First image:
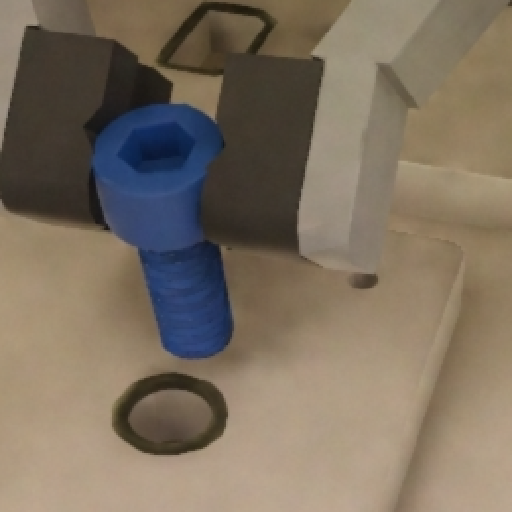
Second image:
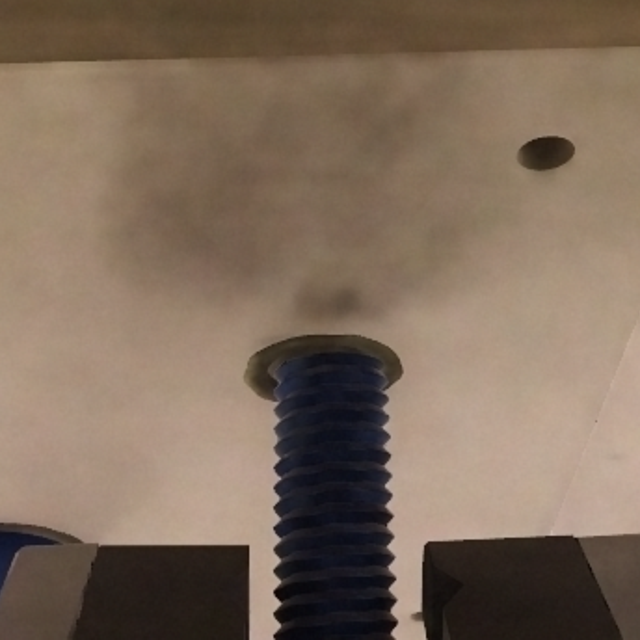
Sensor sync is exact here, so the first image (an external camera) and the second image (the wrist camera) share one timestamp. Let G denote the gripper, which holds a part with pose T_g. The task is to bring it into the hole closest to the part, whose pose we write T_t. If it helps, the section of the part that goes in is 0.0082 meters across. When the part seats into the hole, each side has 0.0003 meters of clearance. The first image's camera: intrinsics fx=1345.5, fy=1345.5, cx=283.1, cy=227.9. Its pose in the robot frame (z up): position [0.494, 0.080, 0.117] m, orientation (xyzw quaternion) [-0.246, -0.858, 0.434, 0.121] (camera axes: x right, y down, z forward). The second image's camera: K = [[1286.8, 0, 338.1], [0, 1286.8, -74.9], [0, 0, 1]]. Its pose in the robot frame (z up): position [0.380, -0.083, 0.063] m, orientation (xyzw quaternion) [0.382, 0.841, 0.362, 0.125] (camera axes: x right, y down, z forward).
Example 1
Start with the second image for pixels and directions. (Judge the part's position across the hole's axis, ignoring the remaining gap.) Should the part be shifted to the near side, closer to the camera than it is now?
No
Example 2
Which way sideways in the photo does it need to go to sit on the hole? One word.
left
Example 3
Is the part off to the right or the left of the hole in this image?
The right
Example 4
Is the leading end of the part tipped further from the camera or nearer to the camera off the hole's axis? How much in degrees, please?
11 deg nearer
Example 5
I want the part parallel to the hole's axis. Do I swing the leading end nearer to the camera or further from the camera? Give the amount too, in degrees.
11 deg further
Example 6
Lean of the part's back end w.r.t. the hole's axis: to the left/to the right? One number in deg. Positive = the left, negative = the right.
2
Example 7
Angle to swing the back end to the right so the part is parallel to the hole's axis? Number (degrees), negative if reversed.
2
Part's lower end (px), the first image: x=198, y=333
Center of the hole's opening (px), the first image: x=170, y=413
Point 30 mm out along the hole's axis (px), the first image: x=152, y=180
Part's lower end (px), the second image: x=330, y=368
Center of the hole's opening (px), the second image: x=322, y=372
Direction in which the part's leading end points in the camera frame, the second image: [-0.03, -0.83, 0.56]
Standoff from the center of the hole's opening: 4.0 mm
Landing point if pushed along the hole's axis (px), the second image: x=327, y=317
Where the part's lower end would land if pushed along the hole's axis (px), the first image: x=199, y=360
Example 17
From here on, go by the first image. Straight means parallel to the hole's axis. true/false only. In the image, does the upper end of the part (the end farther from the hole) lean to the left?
true
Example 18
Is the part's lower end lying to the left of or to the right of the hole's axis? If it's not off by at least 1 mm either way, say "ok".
Right
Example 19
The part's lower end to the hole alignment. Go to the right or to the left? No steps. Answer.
Left
